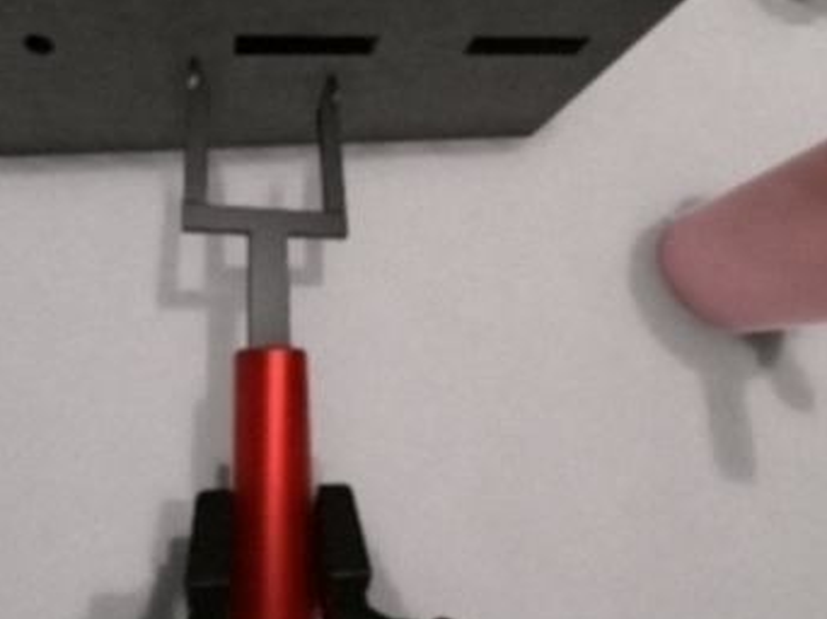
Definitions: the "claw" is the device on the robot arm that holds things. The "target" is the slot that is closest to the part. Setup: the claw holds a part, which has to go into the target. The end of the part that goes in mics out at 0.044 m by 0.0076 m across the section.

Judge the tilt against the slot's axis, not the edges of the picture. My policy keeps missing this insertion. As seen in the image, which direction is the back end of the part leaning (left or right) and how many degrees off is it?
Left, 6 degrees

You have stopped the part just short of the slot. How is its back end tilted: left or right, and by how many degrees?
Left, 6°

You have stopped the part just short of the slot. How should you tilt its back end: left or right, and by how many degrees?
Right, 6°

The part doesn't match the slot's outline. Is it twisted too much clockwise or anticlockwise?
clockwise

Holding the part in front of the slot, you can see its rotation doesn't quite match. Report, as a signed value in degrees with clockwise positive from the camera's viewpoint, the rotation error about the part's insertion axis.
+5 degrees

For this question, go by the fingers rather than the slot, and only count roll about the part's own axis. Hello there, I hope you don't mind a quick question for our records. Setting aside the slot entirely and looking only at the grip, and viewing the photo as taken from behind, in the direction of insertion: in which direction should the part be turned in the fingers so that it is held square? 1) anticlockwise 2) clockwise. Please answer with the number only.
1

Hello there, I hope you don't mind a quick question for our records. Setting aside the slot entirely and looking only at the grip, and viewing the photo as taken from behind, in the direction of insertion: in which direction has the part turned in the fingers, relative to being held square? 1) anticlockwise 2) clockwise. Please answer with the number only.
2

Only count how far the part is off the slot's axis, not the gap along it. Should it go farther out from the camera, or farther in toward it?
Farther out from the camera, 2.1 mm.

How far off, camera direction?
2.1 mm too close to the camera.

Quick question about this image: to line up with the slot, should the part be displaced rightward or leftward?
It should be displaced rightward.
